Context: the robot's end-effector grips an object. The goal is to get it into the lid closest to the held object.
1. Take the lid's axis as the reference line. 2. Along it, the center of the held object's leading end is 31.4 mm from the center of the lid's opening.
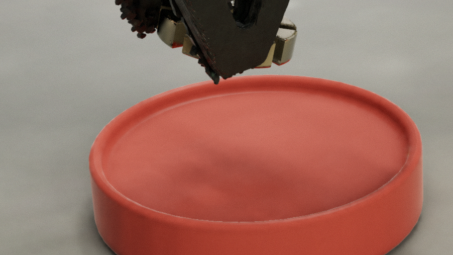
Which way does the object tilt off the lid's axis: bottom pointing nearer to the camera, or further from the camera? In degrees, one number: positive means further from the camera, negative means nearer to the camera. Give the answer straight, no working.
-4.8
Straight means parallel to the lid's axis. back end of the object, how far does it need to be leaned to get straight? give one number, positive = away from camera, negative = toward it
-4.8°
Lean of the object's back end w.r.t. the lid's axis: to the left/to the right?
right
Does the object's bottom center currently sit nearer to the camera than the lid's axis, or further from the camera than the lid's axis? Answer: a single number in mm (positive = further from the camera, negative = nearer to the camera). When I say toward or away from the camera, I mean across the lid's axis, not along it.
-2.2
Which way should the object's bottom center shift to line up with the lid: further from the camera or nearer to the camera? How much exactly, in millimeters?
further, 2.2 mm
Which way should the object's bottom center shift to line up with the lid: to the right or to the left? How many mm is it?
right, 6.1 mm
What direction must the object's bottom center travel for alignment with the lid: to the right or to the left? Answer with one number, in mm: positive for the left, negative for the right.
-6.1
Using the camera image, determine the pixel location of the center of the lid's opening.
(253,142)
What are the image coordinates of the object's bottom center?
(224,43)
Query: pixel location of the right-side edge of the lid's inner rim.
(410,132)
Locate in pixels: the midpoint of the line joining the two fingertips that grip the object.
(197,45)
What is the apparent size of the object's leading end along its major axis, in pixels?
138 px
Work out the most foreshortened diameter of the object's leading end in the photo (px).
43 px
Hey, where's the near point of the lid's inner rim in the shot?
(259,220)
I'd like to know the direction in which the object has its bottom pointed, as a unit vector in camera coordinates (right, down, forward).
[-0.16, 0.92, 0.35]
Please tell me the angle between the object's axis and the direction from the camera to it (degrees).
71.9°
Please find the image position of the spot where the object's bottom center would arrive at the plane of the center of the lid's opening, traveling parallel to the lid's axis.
(231,148)
